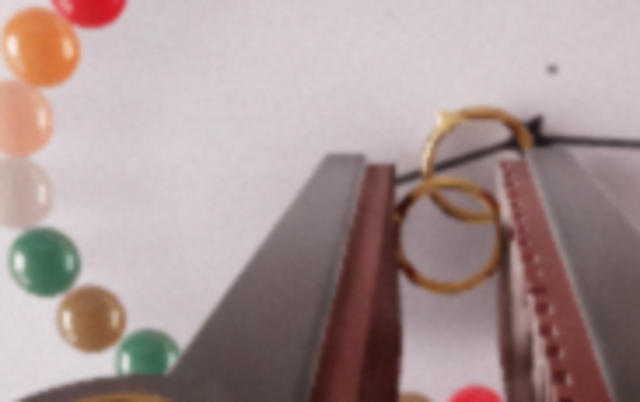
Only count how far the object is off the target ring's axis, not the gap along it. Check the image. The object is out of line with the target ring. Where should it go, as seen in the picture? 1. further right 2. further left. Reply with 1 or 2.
1

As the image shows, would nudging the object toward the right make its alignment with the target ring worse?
No

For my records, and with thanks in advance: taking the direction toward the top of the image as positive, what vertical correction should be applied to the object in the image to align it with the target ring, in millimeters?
+6 mm

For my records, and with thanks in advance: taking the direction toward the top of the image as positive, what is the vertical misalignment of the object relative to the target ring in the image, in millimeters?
-6 mm
